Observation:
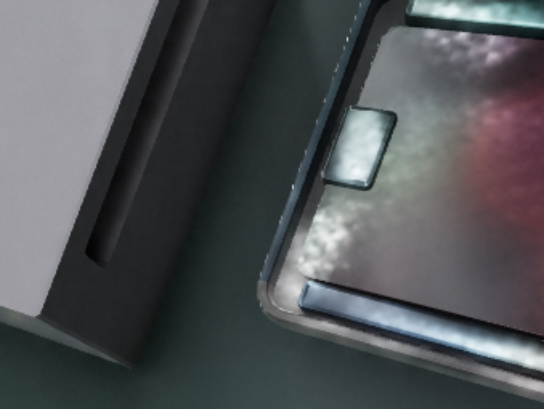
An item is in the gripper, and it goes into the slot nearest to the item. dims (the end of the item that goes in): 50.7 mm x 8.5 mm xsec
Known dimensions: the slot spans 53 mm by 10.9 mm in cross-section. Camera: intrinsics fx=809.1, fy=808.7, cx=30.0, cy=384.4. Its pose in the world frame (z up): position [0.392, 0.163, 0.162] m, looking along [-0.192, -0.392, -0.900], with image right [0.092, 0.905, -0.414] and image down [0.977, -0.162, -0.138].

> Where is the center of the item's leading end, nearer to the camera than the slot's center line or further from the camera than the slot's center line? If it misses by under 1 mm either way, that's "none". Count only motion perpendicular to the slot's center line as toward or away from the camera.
nearer
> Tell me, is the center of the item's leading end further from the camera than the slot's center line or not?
no
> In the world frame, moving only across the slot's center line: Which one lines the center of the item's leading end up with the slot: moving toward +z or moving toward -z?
-z
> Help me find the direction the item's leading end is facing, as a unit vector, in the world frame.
[-0.47, -0.88, -0.03]
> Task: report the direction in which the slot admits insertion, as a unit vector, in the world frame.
[-0.48, -0.88, 0.00]
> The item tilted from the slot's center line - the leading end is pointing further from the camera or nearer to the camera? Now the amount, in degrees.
further, 1.3 degrees
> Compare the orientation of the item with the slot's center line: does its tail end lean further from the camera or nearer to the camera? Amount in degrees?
nearer, 1.3 degrees
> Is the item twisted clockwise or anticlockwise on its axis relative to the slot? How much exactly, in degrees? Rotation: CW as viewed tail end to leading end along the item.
anticlockwise, 1.6 degrees
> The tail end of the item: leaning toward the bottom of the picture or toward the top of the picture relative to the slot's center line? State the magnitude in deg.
up, 0.8 degrees
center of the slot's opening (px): (151, 113)
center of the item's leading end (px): (312, 150)
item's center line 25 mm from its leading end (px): (504, 185)
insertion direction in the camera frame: [-0.84, -0.33, 0.44]
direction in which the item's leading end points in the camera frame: [-0.83, -0.32, 0.46]
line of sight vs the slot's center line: 66.8 degrees
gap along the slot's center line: 29.0 mm
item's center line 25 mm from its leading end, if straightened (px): (503, 188)
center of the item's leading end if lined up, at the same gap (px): (325, 148)
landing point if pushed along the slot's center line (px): (131, 113)
